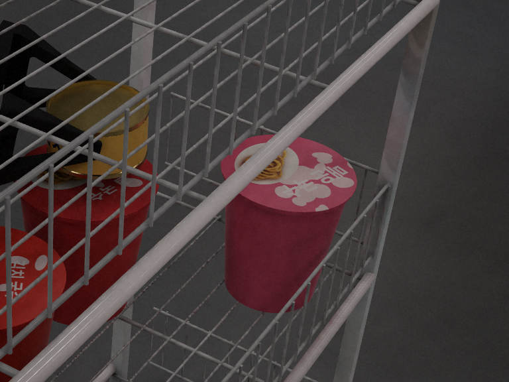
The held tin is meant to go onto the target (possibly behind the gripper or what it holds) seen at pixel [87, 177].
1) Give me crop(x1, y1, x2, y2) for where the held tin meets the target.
crop(0, 40, 290, 330)
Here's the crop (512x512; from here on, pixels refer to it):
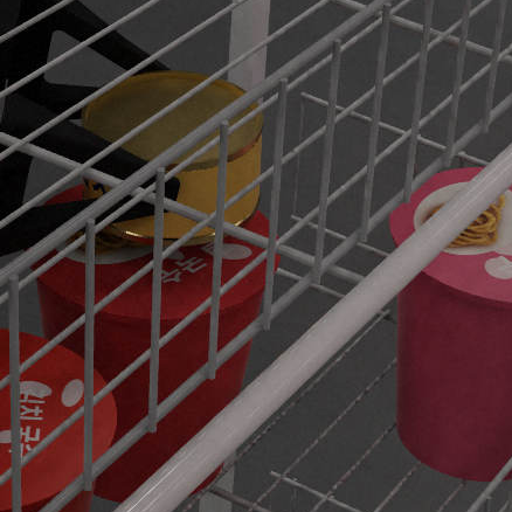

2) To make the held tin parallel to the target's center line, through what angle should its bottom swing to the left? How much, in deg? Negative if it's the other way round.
2

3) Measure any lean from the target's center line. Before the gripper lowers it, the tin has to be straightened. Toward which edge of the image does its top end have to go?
Right

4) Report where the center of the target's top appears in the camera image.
(153, 242)

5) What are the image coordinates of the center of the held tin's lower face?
(171, 196)

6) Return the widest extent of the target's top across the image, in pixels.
258 px

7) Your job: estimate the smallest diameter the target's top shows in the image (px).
144 px

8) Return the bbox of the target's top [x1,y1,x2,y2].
[22, 173, 280, 318]

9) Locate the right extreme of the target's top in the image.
(282, 247)

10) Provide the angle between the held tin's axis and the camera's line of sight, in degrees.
57 degrees

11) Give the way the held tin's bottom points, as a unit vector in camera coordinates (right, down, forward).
[-0.09, 0.81, 0.57]

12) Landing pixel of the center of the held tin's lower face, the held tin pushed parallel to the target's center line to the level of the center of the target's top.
(169, 243)

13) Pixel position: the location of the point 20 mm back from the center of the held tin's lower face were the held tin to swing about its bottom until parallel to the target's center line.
(173, 156)
